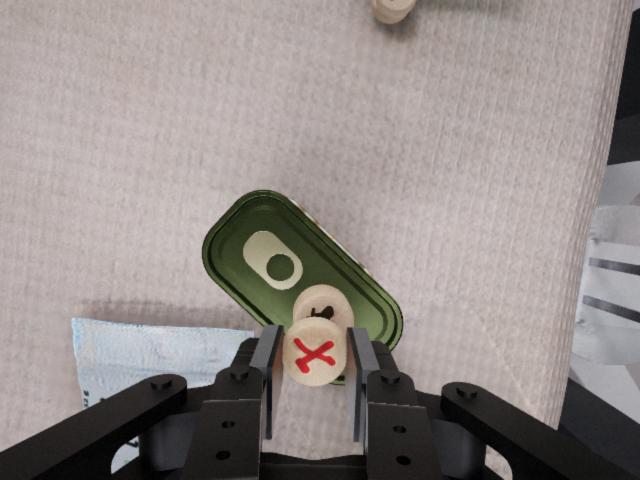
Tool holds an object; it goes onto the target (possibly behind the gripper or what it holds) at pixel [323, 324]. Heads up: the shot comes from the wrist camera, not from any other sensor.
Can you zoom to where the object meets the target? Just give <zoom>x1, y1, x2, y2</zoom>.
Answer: <zoom>280, 250, 430, 400</zoom>
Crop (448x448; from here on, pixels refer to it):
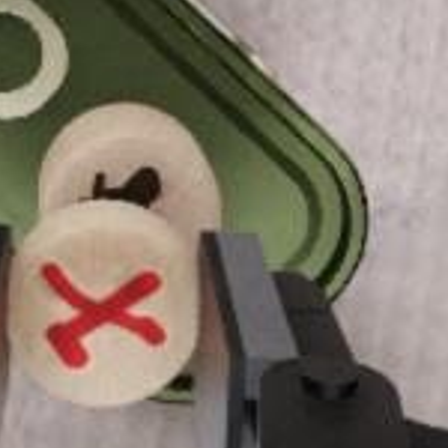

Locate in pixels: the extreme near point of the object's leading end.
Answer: [101, 195]

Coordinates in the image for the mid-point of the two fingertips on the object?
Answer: [104, 327]

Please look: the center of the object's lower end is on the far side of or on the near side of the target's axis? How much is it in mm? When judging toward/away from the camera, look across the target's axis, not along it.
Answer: Far side, 6.2 mm

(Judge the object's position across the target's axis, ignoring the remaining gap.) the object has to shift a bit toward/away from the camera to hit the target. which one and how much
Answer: toward, 6.2 mm

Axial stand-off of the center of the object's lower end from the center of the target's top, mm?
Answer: Unclear when looking along the axis: about 5 to 23 mm. A look from the side would settle it.

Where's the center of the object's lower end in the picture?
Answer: [103, 285]

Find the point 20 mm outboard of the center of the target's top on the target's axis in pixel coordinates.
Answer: [133, 266]

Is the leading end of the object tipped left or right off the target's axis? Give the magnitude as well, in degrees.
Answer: Right, 1 degree

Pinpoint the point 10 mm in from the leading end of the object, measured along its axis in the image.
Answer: [103, 318]

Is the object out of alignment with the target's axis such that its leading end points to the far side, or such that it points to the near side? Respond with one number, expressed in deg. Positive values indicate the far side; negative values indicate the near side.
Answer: -5

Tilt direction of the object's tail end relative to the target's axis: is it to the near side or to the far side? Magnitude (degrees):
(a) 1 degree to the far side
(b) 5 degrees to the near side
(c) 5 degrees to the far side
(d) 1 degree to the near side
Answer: c

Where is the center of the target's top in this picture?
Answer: [130, 221]

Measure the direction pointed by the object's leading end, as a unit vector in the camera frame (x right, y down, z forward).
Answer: [0.00, -0.15, 0.99]

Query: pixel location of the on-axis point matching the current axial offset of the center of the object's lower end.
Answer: [131, 237]

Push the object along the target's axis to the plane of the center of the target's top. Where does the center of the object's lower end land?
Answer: [104, 267]

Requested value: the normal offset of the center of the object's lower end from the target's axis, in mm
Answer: 7.2 mm
